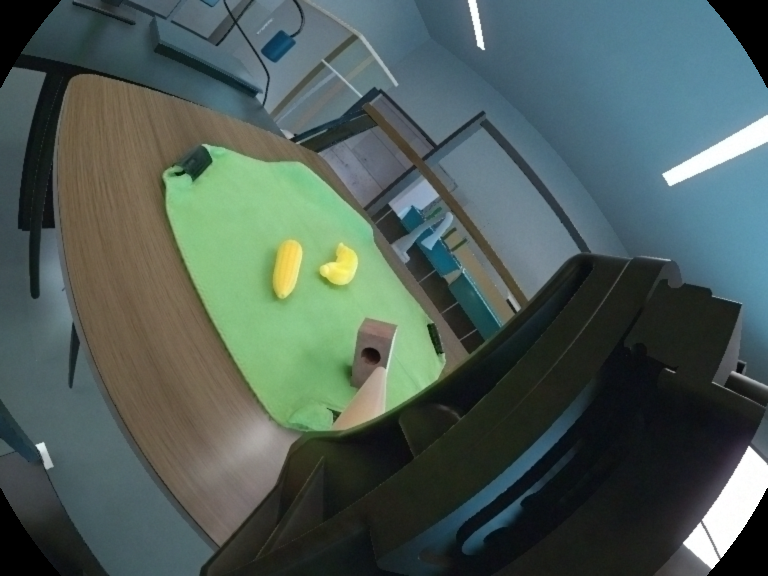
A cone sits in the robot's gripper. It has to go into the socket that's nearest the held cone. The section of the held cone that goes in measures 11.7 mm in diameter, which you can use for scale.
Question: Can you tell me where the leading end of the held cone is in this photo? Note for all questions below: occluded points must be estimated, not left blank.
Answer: (382, 368)

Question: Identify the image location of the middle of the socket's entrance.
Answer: (370, 356)

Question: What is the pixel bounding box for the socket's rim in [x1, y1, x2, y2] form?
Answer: [360, 347, 380, 364]

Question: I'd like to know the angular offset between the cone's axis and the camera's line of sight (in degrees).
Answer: 52°

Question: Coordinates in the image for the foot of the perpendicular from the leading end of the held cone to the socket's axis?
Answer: (361, 376)

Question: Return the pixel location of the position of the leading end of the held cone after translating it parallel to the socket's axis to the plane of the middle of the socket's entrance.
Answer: (389, 347)

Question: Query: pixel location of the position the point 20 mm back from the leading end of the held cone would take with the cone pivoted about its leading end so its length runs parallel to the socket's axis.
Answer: (373, 391)

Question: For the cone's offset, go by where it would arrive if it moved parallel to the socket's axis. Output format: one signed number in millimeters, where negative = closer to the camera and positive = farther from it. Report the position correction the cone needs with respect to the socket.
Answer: 10.4

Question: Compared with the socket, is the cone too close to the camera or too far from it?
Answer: Too close

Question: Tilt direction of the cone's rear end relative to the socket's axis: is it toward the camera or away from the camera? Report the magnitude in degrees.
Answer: Away, 16°

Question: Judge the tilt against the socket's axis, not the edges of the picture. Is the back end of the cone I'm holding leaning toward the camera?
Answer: No.
